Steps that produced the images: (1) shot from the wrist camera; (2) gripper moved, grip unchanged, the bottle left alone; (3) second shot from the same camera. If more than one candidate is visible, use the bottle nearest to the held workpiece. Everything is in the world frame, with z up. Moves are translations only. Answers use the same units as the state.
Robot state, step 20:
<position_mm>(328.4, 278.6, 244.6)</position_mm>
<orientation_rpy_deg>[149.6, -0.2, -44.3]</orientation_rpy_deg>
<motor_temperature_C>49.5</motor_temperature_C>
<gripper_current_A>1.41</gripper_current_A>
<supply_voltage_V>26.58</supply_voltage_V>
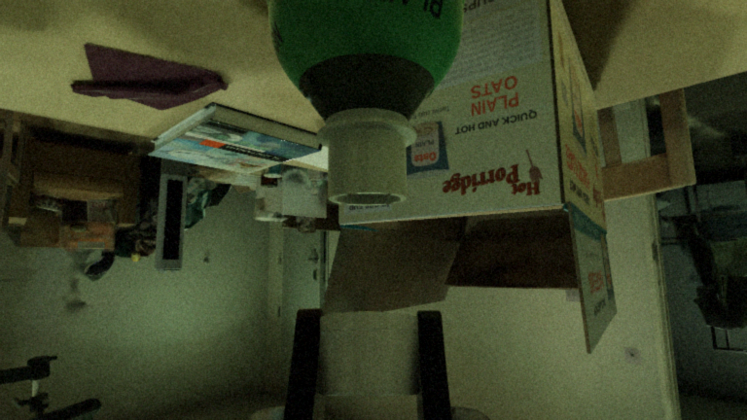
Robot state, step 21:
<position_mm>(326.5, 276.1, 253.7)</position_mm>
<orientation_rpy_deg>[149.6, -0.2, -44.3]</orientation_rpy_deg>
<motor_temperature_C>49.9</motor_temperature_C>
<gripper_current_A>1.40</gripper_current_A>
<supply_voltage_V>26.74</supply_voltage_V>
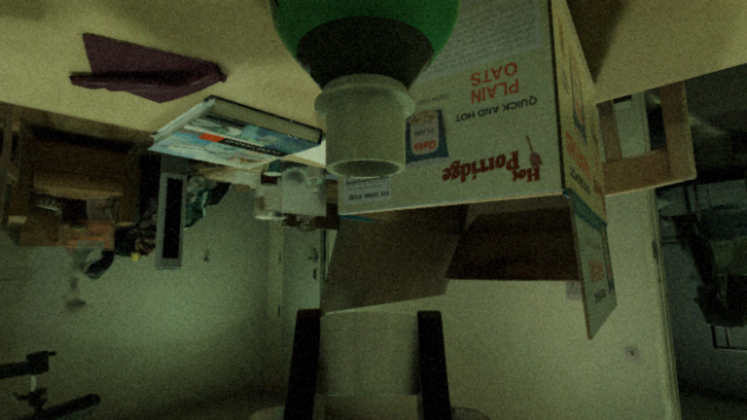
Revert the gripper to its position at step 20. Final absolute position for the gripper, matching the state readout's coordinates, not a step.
(328.4, 278.6, 244.6)
